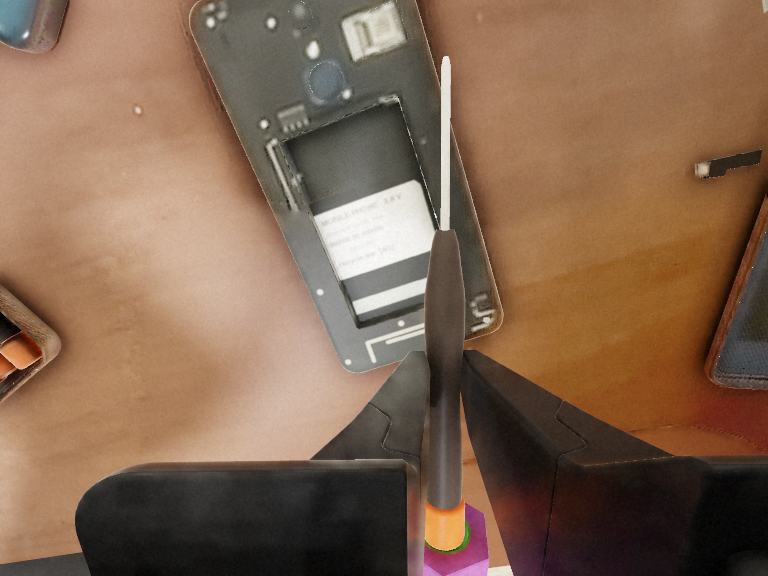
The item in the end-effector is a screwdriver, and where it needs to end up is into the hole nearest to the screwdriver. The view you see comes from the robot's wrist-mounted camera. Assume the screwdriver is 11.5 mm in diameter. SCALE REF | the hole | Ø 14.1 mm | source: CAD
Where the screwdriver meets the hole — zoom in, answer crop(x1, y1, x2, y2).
crop(350, 356, 570, 576)
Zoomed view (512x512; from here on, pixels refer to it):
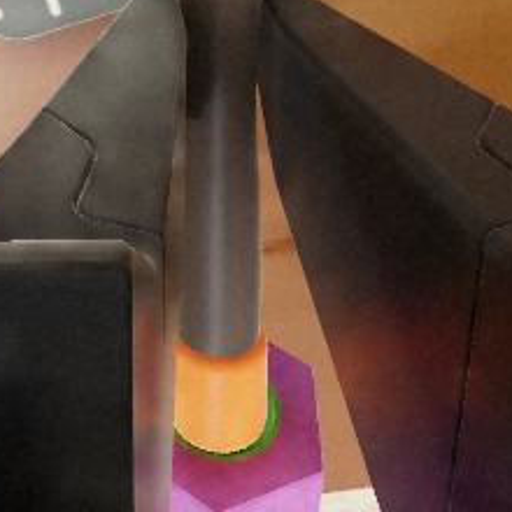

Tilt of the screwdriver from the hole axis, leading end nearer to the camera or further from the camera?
Nearer

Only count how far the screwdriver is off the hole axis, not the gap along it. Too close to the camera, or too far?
Too close.
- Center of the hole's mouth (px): [217, 401]
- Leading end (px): [217, 418]
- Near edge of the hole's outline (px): [211, 453]
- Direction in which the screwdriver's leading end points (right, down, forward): [0.03, 0.98, 0.20]
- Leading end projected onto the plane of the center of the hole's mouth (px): [215, 431]
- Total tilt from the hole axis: 9°
